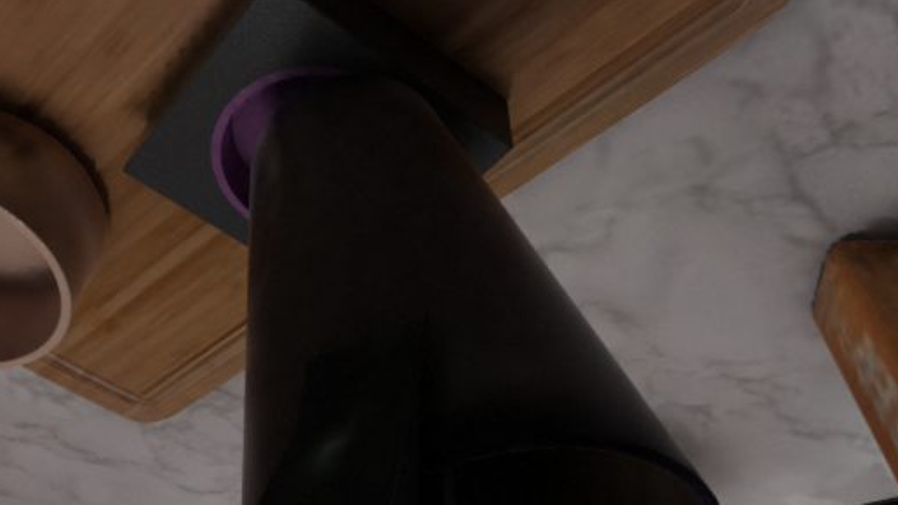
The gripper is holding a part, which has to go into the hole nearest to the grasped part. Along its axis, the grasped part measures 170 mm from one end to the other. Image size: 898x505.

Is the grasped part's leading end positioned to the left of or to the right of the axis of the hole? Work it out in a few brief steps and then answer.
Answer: Leading end at [348, 163], hole at [315, 161]
Gap along the axis ≈ 9.8 mm
Pushed straight in, it lands at [350, 147]
Its miss has a component of 31.5 px to the right
Scale that way ≈ 2.67 px/mm
Offset = 31.5 / 2.67 = 11.8 mm
Answer: Right

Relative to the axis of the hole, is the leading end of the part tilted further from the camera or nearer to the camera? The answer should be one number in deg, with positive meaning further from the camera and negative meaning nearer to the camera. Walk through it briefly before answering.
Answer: Leading end at [348, 163]
50 mm back along its center line: [372, 241]
If it were straight, that would be at [333, 257]
The difference has a component of 18.7 px nearer to the camera
At about 2.43 px/mm, that's 18.7 / 2.43 = 7.7 mm
Its back end leans asin(7.7 / 50) = 9° that way, so its leading end points further from the camera
Answer: 9

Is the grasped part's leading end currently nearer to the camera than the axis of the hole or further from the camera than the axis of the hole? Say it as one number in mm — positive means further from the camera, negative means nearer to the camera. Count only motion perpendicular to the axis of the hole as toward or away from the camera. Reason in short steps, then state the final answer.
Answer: Leading end at [348, 163], hole at [315, 161]
Gap along the axis ≈ 9.8 mm
Pushed straight in, it lands at [350, 147]
Its miss has a component of 19.7 px nearer to the camera
Scale that way ≈ 2.16 px/mm
Offset = 19.7 / 2.16 = 9.1 mm
Answer: -9.1

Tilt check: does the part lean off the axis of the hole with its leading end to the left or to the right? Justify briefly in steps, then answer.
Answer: Leading end at [348, 163]
50 mm back along its center line: [372, 241]
If it were straight, that would be at [333, 257]
The difference has a component of 34.7 px to the right
At about 3.24 px/mm, that's 34.7 / 3.24 = 10.7 mm
Its back end leans asin(10.7 / 50) = 12° that way, so its leading end points to the left
Answer: Left

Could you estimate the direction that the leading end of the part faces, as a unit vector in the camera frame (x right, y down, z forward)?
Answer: [-0.14, -0.44, 0.88]
